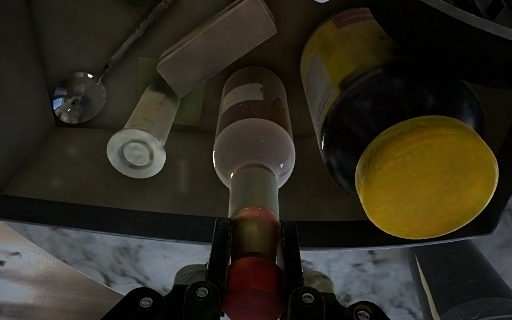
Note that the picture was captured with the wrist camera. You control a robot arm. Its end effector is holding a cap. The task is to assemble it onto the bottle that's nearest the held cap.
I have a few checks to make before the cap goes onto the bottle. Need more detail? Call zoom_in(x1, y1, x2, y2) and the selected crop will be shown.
zoom_in(220, 220, 320, 320)
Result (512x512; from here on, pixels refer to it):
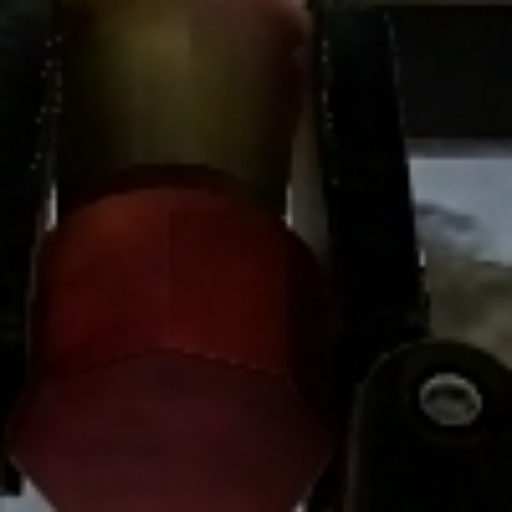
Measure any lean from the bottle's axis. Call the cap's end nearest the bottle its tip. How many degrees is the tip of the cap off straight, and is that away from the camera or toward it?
3°, toward the camera
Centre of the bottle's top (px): (171, 243)
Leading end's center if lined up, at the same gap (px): (171, 291)
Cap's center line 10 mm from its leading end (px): (171, 398)
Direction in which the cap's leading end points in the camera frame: [0.02, -0.58, 0.82]
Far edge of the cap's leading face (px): (174, 385)
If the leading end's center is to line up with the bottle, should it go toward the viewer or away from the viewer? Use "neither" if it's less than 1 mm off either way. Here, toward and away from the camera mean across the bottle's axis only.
neither
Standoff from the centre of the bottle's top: 5 mm
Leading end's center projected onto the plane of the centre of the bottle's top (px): (174, 242)
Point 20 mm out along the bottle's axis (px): (170, 452)
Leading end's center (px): (174, 290)
